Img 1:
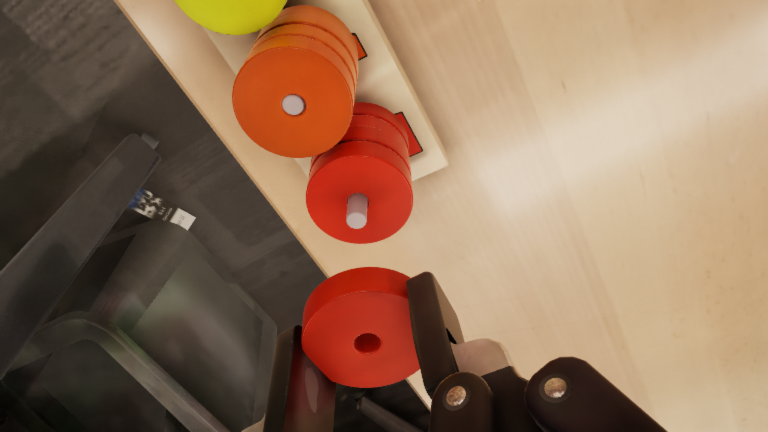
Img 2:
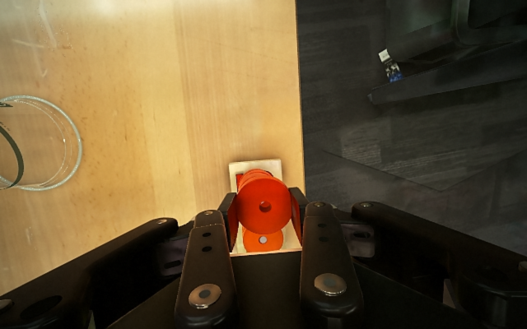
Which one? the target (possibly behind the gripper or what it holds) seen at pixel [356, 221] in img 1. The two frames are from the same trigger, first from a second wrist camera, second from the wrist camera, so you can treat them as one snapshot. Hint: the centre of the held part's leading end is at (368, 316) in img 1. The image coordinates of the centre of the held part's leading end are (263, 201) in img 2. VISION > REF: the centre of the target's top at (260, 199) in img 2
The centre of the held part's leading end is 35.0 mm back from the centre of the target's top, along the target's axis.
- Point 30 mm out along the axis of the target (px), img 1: (352, 283)
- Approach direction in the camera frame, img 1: [0.00, -0.58, 0.81]
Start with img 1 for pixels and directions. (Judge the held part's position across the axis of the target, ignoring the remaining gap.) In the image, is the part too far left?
No
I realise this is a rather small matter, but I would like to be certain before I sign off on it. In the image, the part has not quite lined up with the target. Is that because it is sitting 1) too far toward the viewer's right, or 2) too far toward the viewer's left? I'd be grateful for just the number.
1
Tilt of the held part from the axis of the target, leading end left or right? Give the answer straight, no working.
Left
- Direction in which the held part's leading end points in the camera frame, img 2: [-0.01, -0.16, 0.99]
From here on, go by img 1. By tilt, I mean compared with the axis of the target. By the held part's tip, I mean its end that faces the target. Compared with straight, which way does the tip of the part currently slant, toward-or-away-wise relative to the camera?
Away from the camera
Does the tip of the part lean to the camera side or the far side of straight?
It leans to the far side, by 3°.
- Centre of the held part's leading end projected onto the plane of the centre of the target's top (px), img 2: (259, 188)
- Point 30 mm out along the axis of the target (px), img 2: (264, 212)
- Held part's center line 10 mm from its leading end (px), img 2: (264, 207)
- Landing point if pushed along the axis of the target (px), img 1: (370, 241)
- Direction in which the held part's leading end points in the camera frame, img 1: [-0.06, -0.54, 0.84]
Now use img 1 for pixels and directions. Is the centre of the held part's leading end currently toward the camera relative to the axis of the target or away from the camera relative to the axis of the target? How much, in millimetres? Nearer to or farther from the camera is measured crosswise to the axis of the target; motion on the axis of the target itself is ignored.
Away, 8.2 mm
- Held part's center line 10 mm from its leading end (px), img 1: (369, 342)
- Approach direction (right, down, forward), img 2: [-0.09, -0.14, 0.99]
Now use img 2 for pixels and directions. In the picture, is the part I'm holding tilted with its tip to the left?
No
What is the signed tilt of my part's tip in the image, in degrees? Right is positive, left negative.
5°
